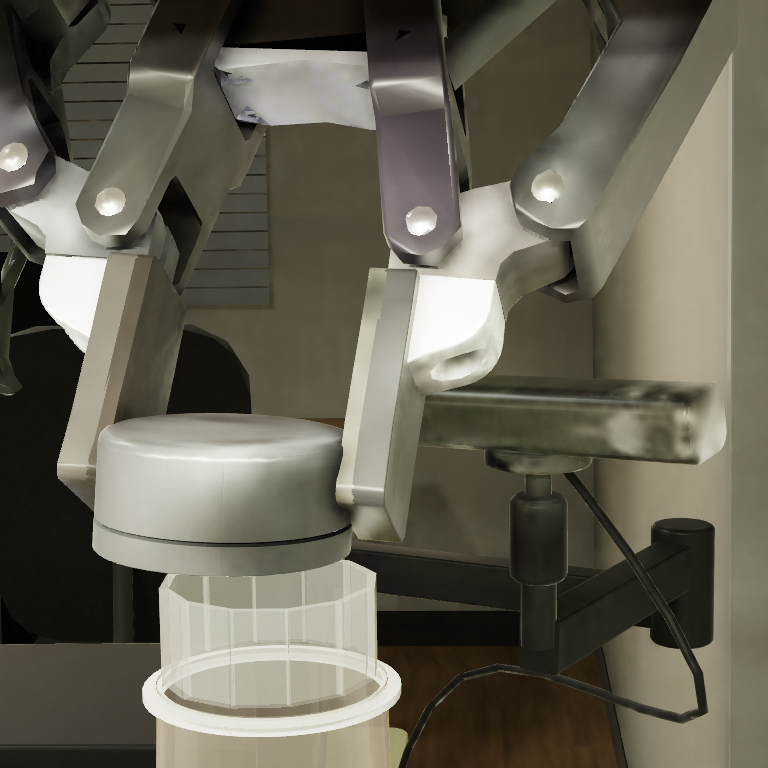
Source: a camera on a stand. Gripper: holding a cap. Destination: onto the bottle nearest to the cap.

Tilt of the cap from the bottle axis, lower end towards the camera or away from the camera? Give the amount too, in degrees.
Towards, 1°
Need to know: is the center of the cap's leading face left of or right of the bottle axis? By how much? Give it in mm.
Left, 6.8 mm
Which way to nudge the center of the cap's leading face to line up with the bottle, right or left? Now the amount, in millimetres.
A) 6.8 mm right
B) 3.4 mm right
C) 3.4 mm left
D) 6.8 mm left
A
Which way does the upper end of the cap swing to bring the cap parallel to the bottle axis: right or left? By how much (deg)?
Left, 4°
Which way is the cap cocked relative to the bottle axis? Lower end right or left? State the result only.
Left
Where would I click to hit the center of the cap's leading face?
[222, 549]
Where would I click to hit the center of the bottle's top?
[268, 580]
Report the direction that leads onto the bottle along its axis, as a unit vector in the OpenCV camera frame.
[0.02, 0.99, 0.15]
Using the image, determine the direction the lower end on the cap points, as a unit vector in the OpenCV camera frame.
[-0.06, 0.99, 0.13]
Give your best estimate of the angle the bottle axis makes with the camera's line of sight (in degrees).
75°
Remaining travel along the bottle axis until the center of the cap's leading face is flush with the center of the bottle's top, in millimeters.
4.9 mm
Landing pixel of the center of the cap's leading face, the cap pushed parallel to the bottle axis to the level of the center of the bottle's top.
[223, 581]
